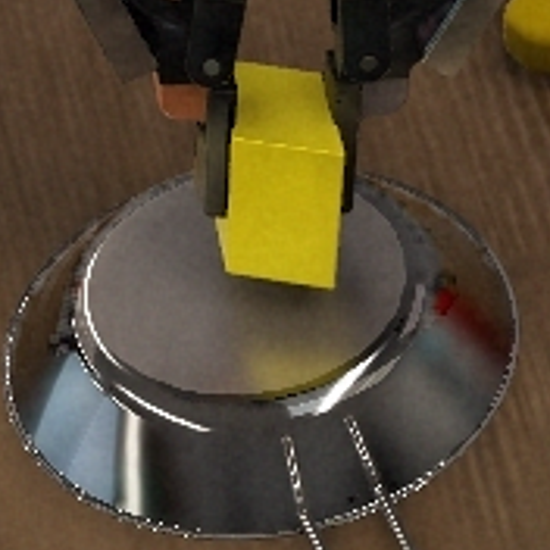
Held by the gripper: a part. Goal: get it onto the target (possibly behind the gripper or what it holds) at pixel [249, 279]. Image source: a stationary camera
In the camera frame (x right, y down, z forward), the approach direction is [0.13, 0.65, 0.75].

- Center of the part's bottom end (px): [270, 240]
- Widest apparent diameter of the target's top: 352 px
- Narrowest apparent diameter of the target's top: 245 px
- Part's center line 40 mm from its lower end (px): [279, 105]
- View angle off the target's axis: 46°
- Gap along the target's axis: 10.3 mm
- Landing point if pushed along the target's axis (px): [274, 268]
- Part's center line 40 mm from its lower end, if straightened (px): [254, 125]
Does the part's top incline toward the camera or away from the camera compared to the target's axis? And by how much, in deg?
Away, 10°
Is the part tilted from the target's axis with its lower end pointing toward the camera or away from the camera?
Toward
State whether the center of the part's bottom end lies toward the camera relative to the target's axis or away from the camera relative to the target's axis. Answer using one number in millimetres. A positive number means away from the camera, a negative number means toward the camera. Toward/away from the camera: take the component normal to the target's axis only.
2.5
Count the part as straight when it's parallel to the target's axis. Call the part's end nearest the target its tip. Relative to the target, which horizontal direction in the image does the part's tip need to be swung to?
Right
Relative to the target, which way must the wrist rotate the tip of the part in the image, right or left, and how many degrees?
Right, 10 degrees
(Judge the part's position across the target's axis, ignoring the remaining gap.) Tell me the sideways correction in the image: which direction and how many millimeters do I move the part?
Left, 7.0 mm
